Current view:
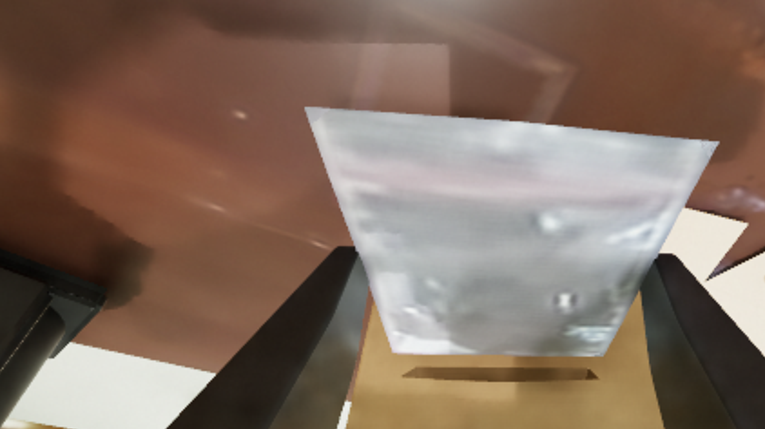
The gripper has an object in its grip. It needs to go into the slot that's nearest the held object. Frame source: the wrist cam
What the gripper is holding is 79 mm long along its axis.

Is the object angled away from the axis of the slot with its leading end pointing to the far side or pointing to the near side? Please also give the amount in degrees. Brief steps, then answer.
Leading end at (499, 353)
50 mm back along its center line: (502, 240)
If it were straight, that would be at (502, 208)
The difference has a component of 30.7 px to the near side
At about 4.86 px/mm, that's 30.7 / 4.86 = 6.3 mm
Its tail end leans asin(6.3 / 50) = 7° that way, so its leading end points to the far side
Answer: 7° to the far side
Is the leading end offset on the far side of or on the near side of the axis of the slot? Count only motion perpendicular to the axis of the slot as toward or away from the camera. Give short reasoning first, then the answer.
Leading end at (499, 353), slot at (500, 374)
Gap along the axis ≈ 16.7 mm
Pushed straight in, it lands at (498, 385)
Its miss has a component of 11.3 px to the near side
Scale that way ≈ 4.0 px/mm
Offset = 11.3 / 4.0 = 2.8 mm
Answer: near side
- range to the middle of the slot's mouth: 14.6 cm
